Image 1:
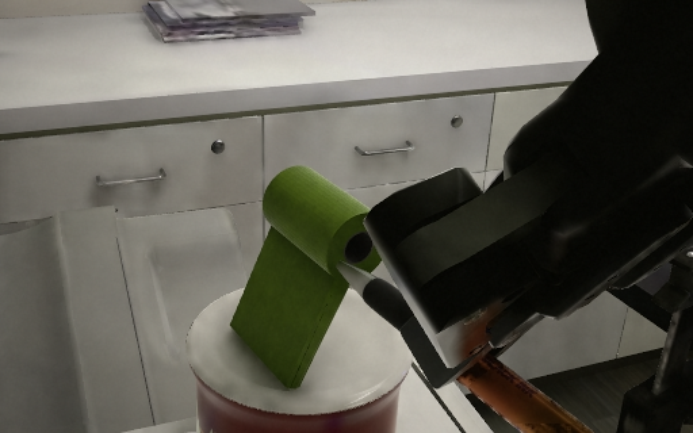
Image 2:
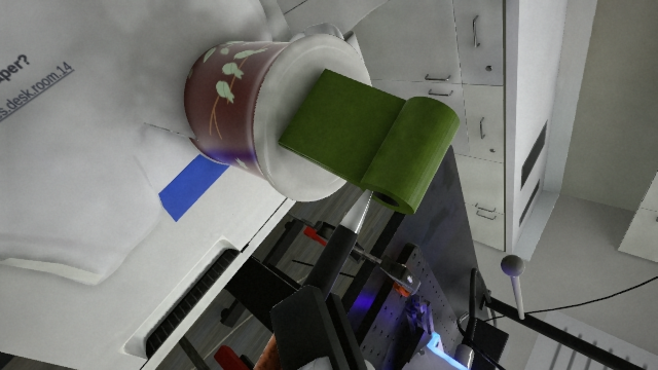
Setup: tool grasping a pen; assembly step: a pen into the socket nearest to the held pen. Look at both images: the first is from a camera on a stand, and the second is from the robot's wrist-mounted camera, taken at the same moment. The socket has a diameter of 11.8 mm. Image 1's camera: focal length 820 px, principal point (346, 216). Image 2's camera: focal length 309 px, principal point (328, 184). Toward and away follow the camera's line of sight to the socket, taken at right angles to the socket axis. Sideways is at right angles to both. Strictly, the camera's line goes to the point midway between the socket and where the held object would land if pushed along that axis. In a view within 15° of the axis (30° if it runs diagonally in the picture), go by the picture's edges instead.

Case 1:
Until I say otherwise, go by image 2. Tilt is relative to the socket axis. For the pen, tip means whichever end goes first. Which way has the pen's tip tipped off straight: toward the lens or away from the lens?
Toward the lens, by 4.0°.

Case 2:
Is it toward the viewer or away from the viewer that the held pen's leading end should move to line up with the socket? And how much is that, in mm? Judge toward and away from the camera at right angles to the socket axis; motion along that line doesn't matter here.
Away, 5.8 mm
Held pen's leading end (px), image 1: (339, 264)
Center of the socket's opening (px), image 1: (358, 247)
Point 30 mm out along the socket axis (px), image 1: (409, 286)
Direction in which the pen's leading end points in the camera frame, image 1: [-0.60, -0.42, 0.69]
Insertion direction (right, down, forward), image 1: [-0.55, -0.40, 0.73]
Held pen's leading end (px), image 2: (369, 191)
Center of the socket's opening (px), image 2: (385, 199)
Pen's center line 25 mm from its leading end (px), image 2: (341, 241)
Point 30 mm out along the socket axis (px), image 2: (353, 258)
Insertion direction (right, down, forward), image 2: [0.50, -0.84, 0.20]
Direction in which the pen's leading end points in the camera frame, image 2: [0.50, -0.86, 0.13]
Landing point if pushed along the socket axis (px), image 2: (371, 187)
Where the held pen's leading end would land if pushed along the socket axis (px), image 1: (337, 262)

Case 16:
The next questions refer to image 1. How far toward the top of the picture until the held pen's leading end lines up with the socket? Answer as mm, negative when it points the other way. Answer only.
8.8

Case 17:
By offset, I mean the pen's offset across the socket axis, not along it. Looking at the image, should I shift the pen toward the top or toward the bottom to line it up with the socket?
Shift it toward the top of the image.
